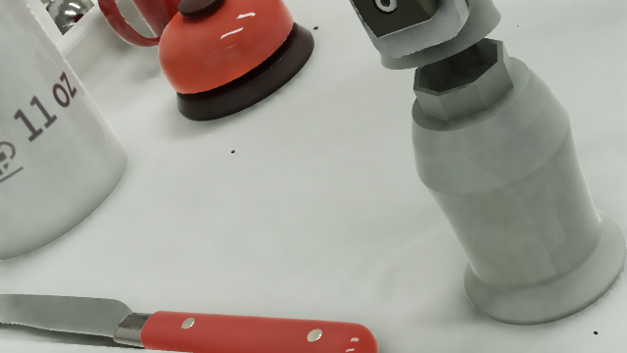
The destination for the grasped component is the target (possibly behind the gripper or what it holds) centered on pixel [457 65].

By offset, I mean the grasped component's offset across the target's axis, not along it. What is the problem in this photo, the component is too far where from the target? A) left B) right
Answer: A

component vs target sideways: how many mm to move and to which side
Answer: 1 mm, right

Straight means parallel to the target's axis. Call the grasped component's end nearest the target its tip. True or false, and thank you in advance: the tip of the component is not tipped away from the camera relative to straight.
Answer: True

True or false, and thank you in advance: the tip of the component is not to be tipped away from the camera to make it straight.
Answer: False

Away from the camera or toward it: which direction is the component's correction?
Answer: Toward the camera.

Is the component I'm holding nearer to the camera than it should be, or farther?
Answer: It's farther than it should be.
